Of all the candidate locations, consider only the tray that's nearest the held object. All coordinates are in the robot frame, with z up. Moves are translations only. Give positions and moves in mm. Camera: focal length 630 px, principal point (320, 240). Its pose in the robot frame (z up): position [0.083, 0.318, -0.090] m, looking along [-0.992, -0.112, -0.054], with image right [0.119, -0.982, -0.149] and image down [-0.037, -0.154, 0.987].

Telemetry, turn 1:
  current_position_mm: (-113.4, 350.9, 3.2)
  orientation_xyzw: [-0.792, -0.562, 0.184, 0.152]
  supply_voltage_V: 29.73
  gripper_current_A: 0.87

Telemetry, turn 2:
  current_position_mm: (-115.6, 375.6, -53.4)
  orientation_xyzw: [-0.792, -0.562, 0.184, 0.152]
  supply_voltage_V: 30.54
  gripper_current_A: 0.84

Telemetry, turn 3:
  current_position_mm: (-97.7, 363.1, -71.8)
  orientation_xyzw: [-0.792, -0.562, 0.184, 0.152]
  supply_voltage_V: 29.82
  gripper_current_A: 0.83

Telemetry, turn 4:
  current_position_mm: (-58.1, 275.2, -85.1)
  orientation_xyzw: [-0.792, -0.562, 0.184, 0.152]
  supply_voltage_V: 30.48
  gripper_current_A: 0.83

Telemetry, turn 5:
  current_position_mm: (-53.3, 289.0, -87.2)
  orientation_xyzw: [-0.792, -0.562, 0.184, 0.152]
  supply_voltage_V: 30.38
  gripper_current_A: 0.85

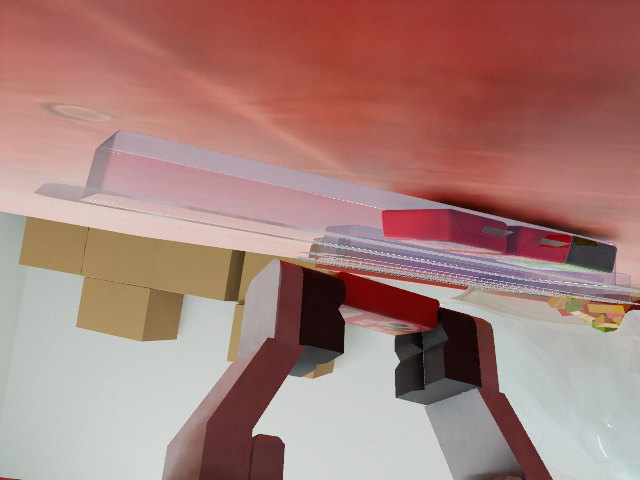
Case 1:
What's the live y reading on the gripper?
289.0 mm
